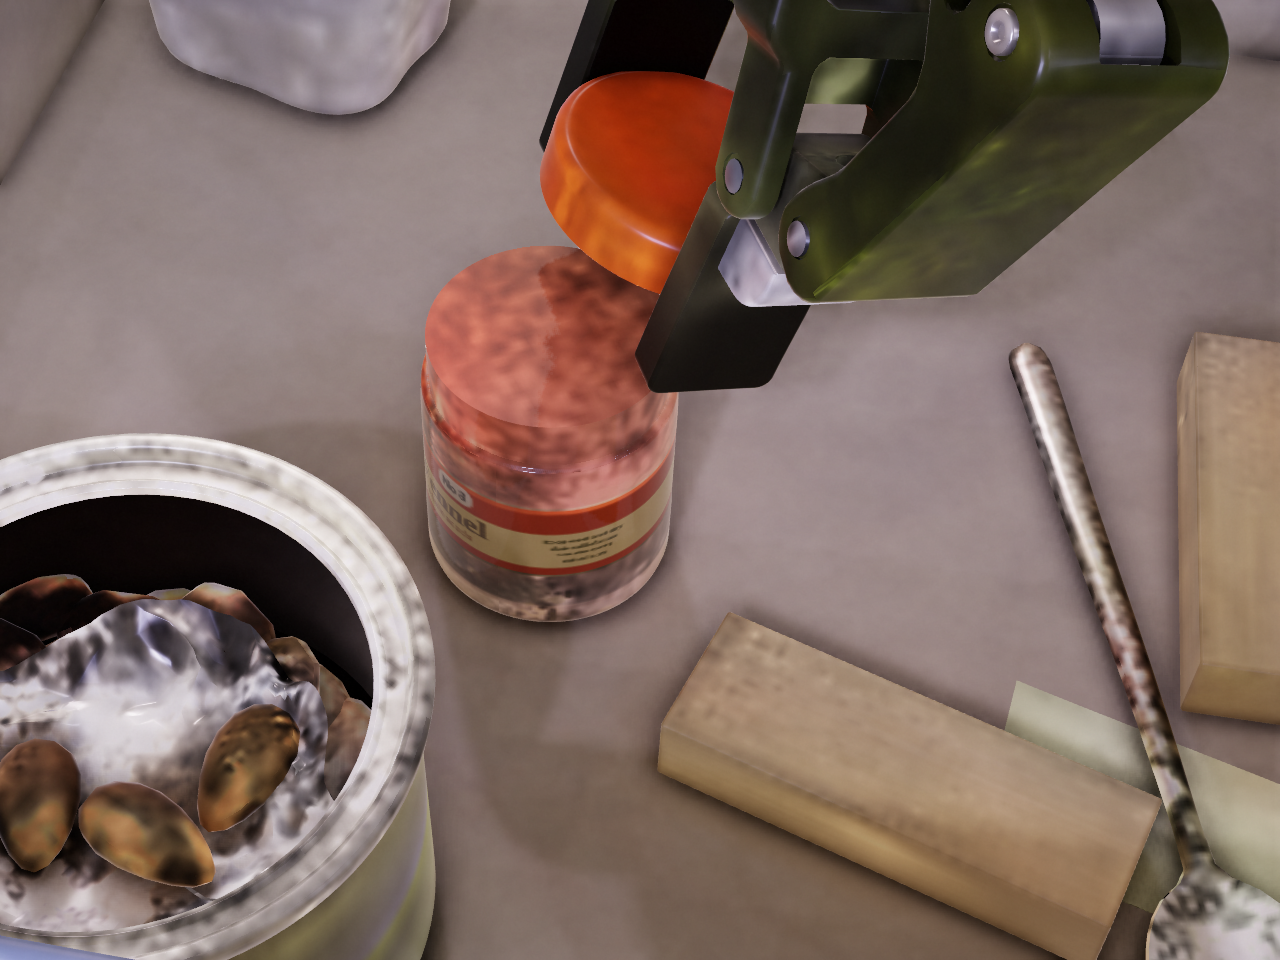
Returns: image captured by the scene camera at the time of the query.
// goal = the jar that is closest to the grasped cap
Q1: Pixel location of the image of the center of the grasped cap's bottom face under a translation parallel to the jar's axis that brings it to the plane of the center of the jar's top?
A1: [667, 307]
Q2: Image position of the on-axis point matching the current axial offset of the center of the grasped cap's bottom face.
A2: [551, 233]
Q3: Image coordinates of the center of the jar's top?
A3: [550, 332]
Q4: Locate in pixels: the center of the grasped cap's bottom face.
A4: [674, 208]
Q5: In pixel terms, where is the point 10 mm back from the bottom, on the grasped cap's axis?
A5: [695, 159]
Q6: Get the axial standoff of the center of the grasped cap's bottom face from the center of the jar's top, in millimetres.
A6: 22.1 mm
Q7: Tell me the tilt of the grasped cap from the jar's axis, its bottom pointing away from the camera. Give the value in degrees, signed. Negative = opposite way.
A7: -4.9
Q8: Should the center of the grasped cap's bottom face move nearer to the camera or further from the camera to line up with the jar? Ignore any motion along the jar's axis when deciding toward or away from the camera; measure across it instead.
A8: Nearer
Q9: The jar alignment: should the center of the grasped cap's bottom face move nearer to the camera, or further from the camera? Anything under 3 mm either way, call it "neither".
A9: Nearer
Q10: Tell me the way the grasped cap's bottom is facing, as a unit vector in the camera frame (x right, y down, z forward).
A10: [-0.30, 0.66, 0.69]
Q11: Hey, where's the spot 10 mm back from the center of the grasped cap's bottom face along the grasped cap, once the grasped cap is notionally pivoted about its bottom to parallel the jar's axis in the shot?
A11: [678, 160]
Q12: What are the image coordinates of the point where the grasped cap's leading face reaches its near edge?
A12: [677, 303]
